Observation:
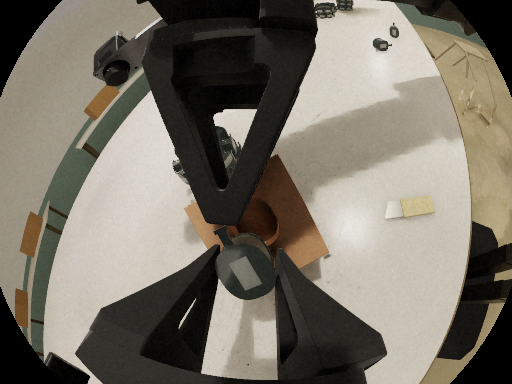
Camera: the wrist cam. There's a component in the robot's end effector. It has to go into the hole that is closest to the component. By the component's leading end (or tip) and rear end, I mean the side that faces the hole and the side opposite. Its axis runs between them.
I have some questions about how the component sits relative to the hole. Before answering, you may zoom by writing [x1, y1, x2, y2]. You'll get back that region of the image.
[160, 180, 350, 370]
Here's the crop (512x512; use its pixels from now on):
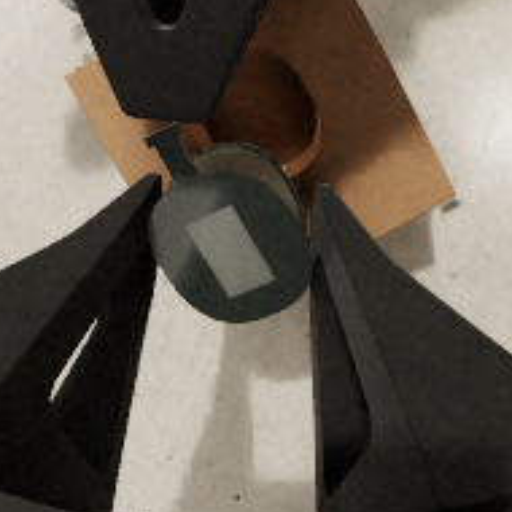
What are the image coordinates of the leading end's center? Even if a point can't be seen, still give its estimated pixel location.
(237,211)
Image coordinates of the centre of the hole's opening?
(253,120)
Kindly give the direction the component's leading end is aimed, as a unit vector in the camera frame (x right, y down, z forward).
[0.03, -0.06, 1.00]
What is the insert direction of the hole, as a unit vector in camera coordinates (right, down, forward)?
[0.04, -0.06, 1.00]
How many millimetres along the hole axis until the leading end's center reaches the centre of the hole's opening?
Unclear when looking along the axis: probably 8 to 21 mm. A look from the side would help.
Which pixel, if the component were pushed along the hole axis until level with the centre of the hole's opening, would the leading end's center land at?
(241,195)
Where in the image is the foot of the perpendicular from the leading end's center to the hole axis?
(250,130)
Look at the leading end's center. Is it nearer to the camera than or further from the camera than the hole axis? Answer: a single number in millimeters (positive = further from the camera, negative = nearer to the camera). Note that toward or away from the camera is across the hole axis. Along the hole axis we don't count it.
19.6
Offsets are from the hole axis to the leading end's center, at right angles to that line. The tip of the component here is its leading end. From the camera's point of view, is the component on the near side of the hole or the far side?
The far side.
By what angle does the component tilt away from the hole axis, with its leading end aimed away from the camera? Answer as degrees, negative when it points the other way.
0.3
